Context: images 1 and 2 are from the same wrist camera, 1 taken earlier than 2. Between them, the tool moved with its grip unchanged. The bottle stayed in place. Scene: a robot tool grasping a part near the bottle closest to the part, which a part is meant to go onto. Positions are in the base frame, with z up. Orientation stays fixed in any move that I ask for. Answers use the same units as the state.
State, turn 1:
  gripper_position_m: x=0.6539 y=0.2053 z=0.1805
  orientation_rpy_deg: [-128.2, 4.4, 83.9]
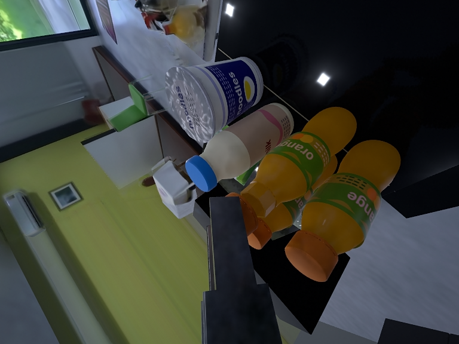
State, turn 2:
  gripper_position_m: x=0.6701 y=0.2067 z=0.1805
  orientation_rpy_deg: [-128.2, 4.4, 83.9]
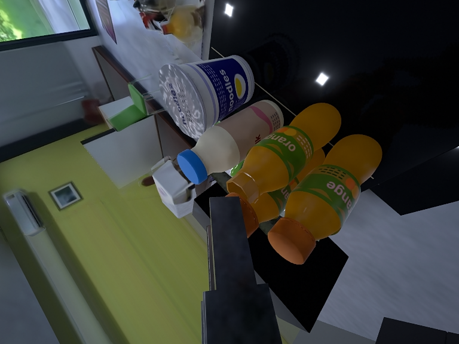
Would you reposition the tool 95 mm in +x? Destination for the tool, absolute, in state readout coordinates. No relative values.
x=0.7651 y=0.2067 z=0.1805

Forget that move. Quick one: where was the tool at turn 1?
x=0.6539 y=0.2053 z=0.1805
